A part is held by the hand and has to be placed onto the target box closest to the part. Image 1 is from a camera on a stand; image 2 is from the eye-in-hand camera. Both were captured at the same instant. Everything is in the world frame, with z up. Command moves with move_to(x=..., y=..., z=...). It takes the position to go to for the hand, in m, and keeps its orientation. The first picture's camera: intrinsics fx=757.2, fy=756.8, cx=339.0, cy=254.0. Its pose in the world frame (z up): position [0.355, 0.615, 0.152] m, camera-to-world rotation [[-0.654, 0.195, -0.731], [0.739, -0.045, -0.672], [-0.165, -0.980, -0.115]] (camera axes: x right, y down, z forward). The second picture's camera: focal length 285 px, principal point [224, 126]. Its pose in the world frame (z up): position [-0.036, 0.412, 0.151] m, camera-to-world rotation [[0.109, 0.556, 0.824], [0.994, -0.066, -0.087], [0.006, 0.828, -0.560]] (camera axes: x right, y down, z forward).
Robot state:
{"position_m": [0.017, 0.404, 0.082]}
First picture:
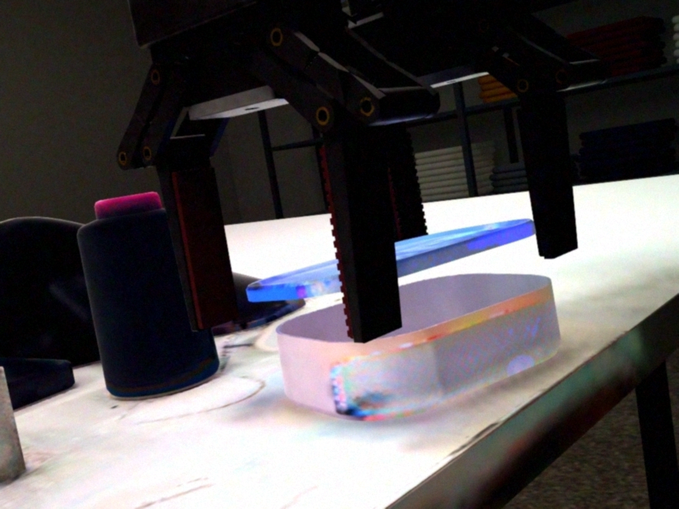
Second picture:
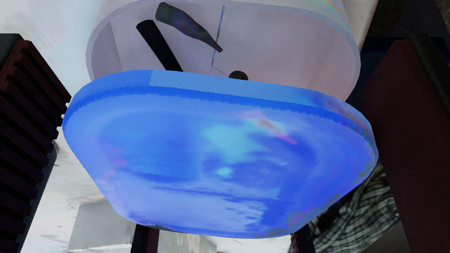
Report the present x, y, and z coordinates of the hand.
[0.017, 0.404, 0.082]
